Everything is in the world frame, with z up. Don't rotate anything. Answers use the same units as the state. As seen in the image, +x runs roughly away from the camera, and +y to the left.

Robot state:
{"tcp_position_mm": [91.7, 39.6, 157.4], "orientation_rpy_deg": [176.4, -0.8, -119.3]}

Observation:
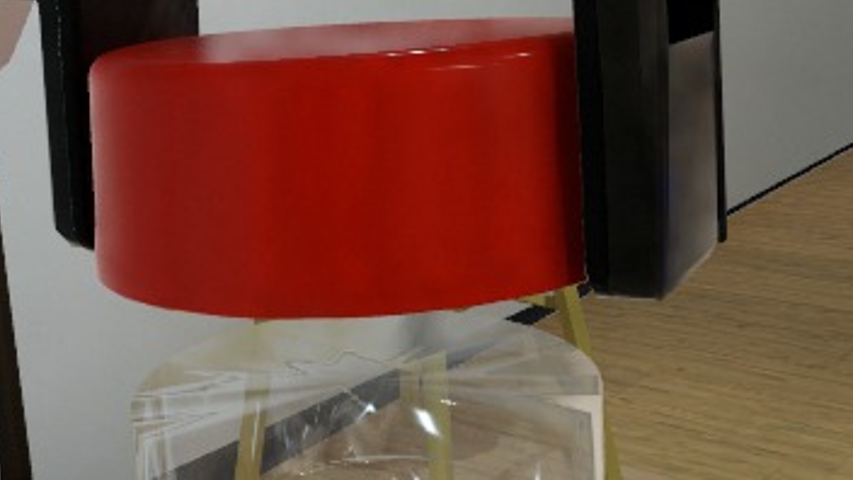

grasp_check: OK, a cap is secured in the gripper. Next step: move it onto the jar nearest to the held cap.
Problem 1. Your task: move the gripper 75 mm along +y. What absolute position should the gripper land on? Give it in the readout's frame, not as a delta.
[91.7, 114.6, 157.4]

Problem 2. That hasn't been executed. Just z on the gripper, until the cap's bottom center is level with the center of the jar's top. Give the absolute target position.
[91.7, 39.6, 141.7]

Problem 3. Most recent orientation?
[176.4, -0.8, -119.3]
